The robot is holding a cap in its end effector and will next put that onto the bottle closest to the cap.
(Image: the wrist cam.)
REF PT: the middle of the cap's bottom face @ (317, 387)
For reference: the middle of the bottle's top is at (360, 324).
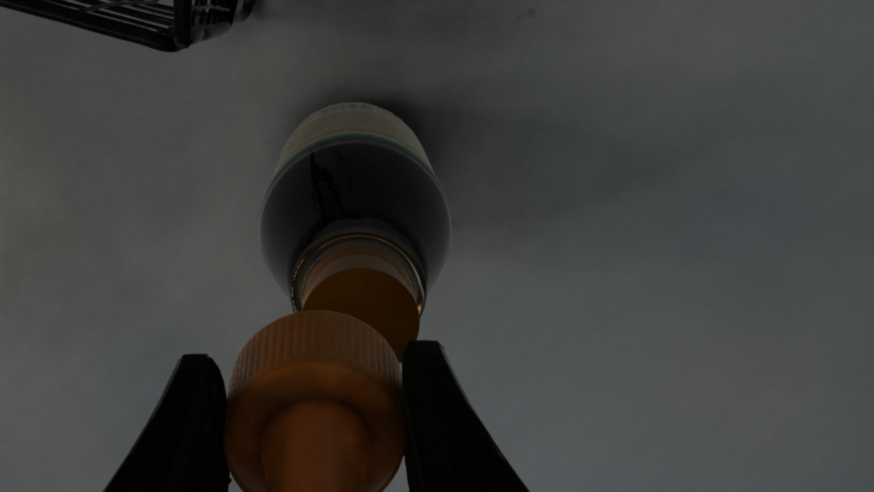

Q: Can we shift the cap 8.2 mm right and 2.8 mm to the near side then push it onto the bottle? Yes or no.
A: Yes. It's already straight, so go ahead.
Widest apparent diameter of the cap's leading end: 173 px
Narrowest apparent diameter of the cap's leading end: 153 px
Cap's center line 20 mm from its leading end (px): (315, 445)
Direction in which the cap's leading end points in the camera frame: [-0.12, -0.30, 0.95]
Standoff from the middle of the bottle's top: 23.6 mm
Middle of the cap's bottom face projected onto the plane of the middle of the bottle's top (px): (321, 336)
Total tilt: 1 deg
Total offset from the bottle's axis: 8.7 mm
